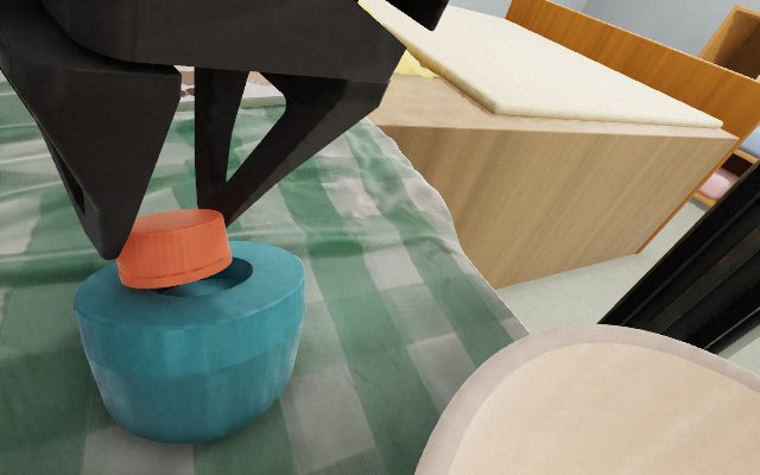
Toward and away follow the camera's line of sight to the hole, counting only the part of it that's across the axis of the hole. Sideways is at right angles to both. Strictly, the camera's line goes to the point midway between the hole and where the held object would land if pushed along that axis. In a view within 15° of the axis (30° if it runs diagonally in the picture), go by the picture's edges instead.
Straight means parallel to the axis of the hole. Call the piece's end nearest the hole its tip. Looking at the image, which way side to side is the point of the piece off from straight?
Right
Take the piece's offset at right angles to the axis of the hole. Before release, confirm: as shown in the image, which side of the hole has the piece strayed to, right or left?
Left
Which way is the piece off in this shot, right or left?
It's off to the left.
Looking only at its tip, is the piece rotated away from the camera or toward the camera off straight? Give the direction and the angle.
Toward the camera, 4°
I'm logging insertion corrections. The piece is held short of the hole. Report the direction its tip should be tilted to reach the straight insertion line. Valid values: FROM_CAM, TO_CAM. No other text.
FROM_CAM
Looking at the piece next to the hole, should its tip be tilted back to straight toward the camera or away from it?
Its tip should be tilted back away from the camera.
